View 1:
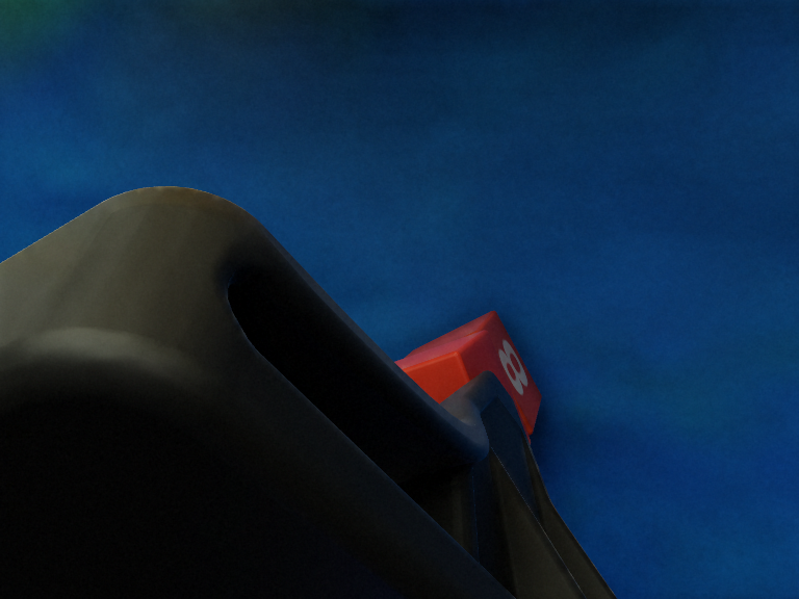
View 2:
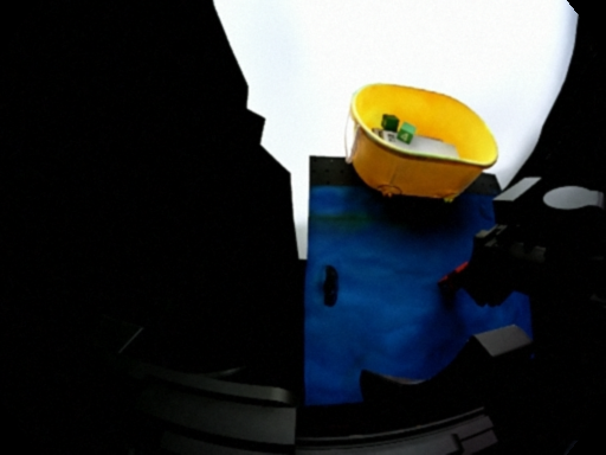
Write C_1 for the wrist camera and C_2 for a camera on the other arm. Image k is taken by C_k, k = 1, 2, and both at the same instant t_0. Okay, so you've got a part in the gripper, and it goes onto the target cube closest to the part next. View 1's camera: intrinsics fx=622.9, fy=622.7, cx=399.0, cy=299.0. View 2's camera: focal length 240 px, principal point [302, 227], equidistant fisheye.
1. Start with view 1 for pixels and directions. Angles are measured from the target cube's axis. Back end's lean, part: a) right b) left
b
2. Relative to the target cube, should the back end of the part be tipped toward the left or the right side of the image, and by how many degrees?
Toward the right side, 3 degrees
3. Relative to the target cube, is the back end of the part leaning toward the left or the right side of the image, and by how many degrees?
Toward the left side, 3 degrees
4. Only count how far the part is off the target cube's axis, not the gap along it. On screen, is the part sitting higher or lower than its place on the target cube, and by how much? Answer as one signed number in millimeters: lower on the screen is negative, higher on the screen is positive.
+2 mm
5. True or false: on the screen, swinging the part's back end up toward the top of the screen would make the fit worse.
True
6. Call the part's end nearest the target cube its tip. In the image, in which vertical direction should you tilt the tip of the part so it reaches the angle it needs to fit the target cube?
Up
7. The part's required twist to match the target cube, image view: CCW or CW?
CCW
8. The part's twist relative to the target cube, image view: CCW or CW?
CW
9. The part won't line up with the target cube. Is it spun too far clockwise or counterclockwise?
It's spun 6° too far clockwise.
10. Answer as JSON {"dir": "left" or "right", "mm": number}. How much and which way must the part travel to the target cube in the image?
{"dir": "left", "mm": 1}
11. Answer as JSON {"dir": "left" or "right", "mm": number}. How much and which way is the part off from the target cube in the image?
{"dir": "right", "mm": 1}
